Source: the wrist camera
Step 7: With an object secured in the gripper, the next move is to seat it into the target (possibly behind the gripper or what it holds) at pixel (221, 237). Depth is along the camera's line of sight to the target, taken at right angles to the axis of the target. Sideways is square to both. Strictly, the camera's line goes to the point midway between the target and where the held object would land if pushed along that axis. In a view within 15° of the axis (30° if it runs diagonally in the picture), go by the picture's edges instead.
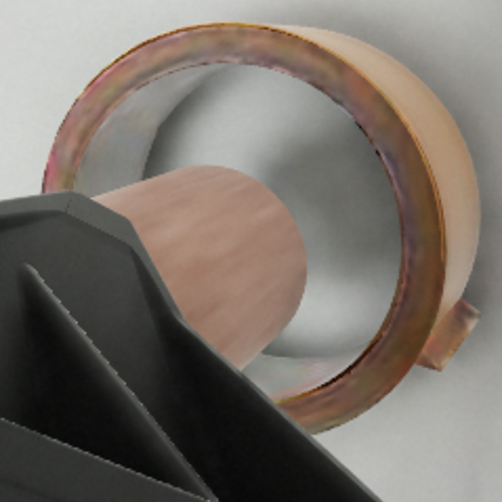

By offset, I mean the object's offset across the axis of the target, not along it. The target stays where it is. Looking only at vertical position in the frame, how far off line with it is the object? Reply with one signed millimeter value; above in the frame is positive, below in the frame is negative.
-3.5 mm
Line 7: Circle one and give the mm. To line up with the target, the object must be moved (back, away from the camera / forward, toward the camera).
Forward, toward the camera, 3.7 mm
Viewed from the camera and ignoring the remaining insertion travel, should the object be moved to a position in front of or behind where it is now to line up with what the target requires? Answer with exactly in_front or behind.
in_front
